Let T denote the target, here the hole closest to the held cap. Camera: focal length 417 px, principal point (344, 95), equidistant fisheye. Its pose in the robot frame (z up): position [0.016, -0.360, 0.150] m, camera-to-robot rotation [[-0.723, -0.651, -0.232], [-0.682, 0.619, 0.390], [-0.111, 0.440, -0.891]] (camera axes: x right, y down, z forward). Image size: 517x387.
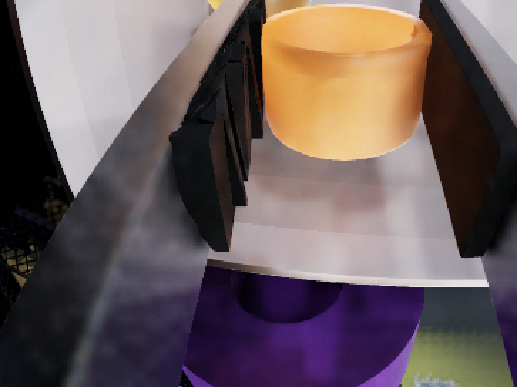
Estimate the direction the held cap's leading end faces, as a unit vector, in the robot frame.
[-0.68, 0.74, -0.02]
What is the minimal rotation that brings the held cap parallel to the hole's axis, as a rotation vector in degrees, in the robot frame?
[1, 1, 0]
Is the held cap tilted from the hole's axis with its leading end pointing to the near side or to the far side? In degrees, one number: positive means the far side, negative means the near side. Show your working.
If it were straight, the held cap would be seen about 60° from end-on
It's seen about 60° from end-on
Its rear end leans 60 - 60 = 0°
=> 0
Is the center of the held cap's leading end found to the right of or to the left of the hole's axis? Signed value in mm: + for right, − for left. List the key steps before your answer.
Leading end at (343, 118), hole at (286, 277)
Gap along the axis ≈ 54.0 mm
Pushed straight in, it lands at (342, 288)
Its miss has a component of 54.7 px right
Scale that way ≈ 3.59 px/mm
Offset = 54.7 / 3.59 = 15.2 mm
=> 15.2
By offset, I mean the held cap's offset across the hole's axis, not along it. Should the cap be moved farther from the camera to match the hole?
Yes
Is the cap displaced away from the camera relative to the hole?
No
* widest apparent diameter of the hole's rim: 112 px
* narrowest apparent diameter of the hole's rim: 85 px
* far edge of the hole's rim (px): (286, 237)
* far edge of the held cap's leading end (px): (336, 85)
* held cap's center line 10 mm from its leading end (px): (343, 72)
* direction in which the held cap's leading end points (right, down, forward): [-0.01, 0.89, 0.46]
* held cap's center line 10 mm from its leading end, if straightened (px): (343, 72)
